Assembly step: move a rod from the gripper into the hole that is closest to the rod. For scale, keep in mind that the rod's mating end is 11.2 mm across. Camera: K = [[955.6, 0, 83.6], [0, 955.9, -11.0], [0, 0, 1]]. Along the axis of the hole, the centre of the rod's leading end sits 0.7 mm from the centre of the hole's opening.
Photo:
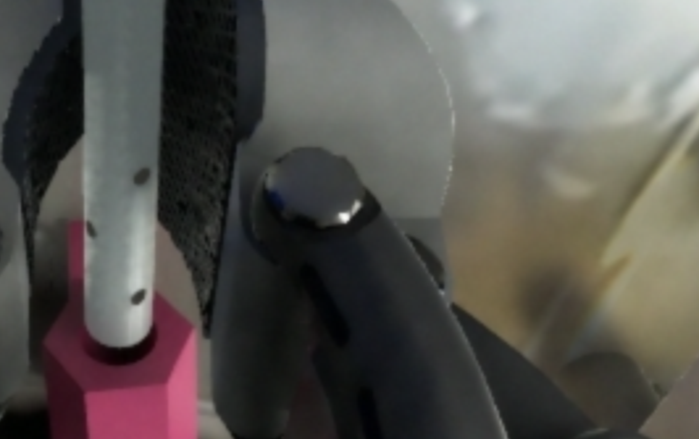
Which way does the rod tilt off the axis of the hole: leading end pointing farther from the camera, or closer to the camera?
Farther
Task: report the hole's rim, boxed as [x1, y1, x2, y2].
[78, 304, 157, 365]
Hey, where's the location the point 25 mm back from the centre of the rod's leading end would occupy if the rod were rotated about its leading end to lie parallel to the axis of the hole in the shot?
(110, 204)
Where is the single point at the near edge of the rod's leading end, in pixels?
(120, 349)
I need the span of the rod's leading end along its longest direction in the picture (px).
67
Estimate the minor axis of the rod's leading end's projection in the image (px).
52
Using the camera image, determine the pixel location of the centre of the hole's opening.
(118, 334)
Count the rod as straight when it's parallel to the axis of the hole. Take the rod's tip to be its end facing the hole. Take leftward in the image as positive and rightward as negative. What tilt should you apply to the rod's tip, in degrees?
-3°
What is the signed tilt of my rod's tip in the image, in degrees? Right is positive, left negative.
-3°
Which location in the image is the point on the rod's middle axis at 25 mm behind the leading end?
(120, 208)
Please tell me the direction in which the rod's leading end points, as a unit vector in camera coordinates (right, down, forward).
[0.01, 0.87, 0.49]
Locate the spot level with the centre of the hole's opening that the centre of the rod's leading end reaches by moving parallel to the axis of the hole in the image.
(118, 325)
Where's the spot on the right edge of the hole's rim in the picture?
(157, 331)
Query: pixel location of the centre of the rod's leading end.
(118, 322)
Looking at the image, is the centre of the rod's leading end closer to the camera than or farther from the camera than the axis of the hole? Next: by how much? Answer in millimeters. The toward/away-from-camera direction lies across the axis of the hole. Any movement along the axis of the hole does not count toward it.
1.9 mm farther
